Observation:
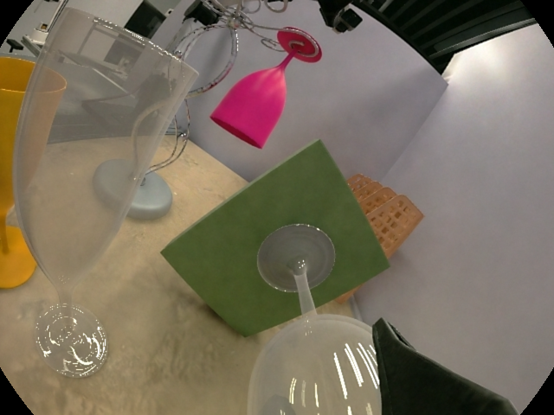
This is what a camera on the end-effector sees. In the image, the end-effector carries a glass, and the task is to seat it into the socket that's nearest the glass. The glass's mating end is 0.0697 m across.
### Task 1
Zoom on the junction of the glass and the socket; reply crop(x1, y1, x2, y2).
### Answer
crop(150, 85, 480, 415)
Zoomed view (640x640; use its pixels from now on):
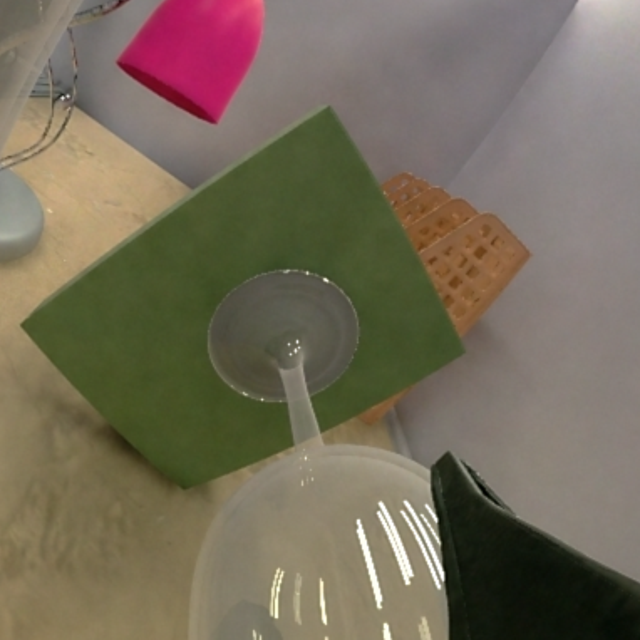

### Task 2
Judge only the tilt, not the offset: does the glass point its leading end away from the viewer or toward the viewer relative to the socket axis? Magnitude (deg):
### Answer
0.8° away

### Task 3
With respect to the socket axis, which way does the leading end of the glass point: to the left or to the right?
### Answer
Left

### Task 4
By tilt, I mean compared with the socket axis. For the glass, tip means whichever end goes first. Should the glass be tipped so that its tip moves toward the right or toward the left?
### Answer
Its tip should move toward the right.

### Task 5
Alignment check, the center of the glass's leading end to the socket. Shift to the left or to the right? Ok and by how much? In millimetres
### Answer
0.8 mm right

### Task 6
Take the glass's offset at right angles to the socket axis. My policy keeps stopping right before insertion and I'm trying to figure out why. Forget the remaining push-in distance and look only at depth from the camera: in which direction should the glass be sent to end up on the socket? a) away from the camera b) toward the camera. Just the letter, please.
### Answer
a

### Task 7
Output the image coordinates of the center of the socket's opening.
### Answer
(285, 339)

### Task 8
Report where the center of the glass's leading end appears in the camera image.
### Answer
(284, 339)

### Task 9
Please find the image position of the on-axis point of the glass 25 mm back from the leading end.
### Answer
(291, 370)

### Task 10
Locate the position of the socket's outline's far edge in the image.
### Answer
(290, 397)

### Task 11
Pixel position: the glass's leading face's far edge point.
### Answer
(289, 398)

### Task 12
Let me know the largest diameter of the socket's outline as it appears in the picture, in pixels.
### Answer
149

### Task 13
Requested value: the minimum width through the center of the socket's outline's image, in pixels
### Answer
126

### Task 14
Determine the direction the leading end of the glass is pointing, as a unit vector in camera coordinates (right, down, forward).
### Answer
[-0.04, -0.29, 0.96]

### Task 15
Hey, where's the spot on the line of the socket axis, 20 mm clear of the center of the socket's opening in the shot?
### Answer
(287, 363)

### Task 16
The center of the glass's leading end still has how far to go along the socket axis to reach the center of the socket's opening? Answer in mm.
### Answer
6.4 mm

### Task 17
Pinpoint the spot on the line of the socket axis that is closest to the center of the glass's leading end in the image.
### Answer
(286, 347)

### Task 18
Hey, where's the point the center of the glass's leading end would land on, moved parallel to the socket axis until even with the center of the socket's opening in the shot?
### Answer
(283, 332)
